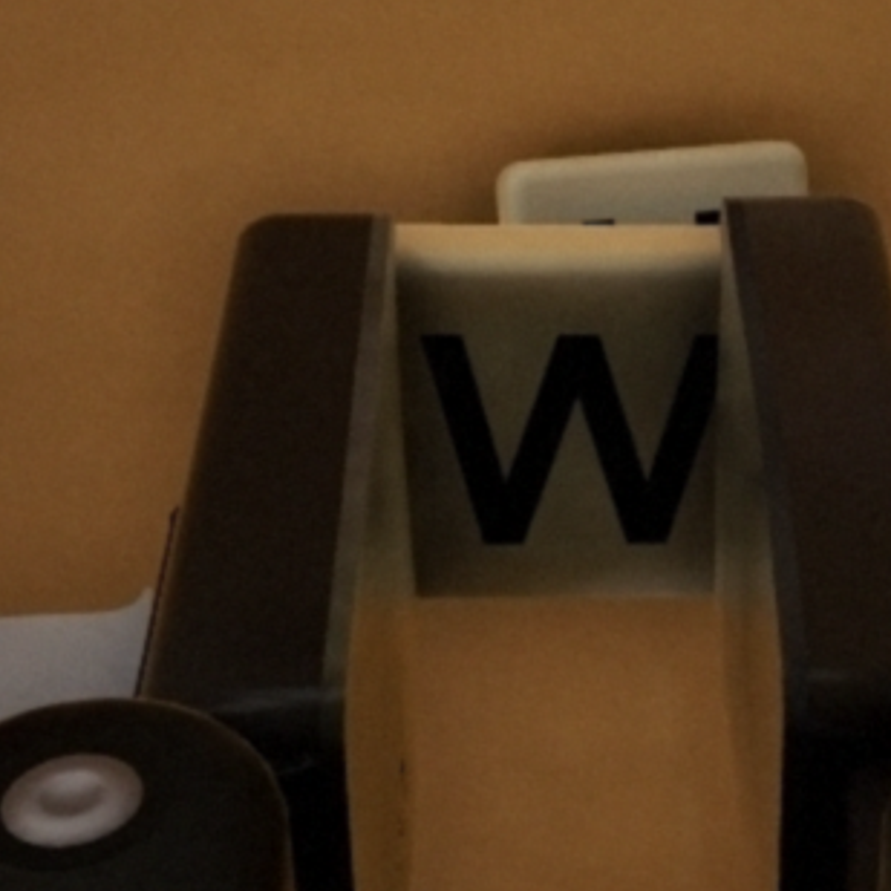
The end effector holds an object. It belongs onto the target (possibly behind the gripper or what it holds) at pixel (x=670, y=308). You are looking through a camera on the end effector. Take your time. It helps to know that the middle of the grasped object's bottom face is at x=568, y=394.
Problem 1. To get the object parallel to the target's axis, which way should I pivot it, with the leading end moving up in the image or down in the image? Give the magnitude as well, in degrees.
down, 23°

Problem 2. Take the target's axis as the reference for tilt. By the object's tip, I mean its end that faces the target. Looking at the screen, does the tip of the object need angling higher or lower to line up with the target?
Lower

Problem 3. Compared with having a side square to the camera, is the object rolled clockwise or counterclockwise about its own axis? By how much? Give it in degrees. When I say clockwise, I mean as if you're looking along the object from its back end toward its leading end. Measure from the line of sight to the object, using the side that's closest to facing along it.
clockwise, 3°

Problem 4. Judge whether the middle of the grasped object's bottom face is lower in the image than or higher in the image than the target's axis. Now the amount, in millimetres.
lower, 1 mm

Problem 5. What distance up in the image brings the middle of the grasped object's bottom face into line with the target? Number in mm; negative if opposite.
+1

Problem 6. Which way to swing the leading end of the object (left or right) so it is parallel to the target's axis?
left

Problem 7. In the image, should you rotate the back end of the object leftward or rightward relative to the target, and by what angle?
Rightward, 10°

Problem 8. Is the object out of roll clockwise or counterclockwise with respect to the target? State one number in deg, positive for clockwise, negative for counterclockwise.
+2

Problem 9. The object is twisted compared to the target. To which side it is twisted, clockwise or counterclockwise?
Clockwise
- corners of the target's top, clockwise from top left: x=503, y=163, x=811, y=139, x=829, y=447, x=527, y=481
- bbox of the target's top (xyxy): [503, 139, 829, 481]
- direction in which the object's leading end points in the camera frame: [-0.05, -0.48, 0.88]
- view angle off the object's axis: 30°
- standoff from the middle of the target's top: 28 mm
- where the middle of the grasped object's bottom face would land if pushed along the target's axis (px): x=464, y=337
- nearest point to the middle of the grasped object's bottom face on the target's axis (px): x=817, y=358
